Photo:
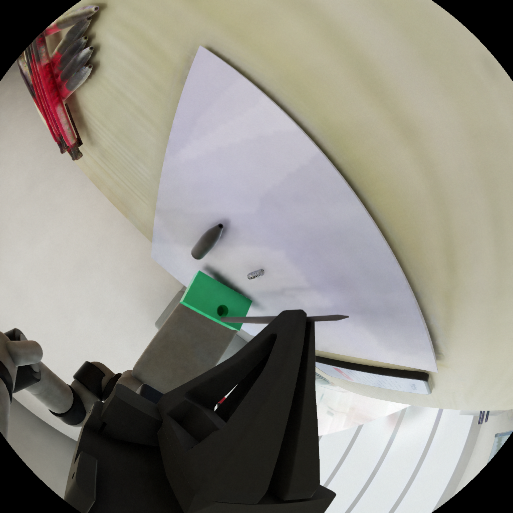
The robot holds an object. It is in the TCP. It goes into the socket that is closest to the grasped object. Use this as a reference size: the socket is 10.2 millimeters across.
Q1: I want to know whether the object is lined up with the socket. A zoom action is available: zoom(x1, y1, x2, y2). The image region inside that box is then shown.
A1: zoom(170, 270, 270, 370)
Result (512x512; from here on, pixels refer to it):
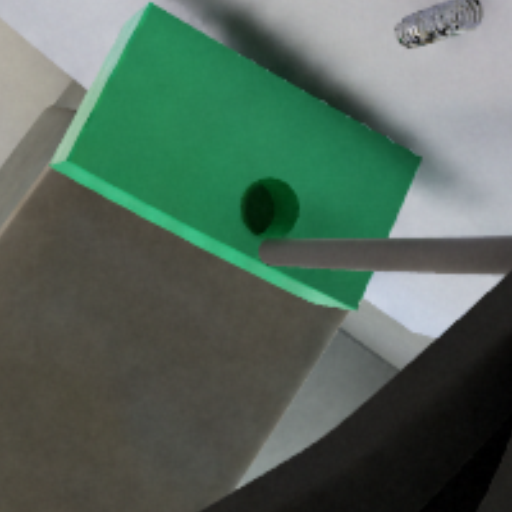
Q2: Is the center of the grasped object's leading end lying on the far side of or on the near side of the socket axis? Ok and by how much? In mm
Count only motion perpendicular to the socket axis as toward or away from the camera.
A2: 2.8 mm to the near side
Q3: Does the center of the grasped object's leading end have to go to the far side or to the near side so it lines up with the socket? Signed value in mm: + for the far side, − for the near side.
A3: 2.8
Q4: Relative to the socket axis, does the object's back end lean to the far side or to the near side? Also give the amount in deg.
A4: 6° to the far side
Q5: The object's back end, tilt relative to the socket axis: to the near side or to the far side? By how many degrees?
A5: 6° to the far side
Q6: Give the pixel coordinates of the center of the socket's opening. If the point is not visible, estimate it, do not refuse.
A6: [270, 208]
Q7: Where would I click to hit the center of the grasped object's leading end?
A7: [271, 251]
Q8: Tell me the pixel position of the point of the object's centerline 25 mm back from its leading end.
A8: [347, 253]
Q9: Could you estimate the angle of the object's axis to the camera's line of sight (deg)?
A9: 24
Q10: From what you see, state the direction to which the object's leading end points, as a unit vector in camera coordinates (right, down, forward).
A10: [-0.55, 0.24, 0.80]
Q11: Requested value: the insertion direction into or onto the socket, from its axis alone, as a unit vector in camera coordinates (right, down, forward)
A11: [-0.46, 0.24, 0.85]
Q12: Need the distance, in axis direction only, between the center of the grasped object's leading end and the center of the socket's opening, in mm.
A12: 9.4
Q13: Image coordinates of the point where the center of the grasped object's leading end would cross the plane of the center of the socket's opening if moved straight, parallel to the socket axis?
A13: [253, 249]
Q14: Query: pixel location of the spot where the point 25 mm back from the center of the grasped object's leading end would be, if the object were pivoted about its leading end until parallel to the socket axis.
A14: [330, 256]
